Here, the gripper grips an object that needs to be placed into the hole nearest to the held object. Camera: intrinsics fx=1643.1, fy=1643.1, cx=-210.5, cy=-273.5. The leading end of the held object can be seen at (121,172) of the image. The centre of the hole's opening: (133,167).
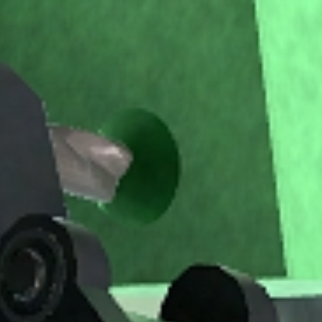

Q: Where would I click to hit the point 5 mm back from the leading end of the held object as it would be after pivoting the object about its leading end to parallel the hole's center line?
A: (84,169)
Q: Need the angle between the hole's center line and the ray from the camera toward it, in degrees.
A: 38 degrees
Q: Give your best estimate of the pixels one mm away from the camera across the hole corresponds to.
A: 8.7
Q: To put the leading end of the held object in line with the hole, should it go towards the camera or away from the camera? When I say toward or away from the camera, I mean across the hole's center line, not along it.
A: Away
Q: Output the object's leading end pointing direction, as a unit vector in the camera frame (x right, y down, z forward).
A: [0.77, 0.33, 0.55]
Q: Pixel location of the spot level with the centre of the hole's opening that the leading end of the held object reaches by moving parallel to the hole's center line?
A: (157,175)
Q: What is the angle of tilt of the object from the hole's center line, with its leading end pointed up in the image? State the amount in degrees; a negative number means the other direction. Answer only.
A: -7
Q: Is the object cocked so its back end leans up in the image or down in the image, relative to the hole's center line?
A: Up
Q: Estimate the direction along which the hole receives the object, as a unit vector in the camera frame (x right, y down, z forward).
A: [0.76, 0.22, 0.61]
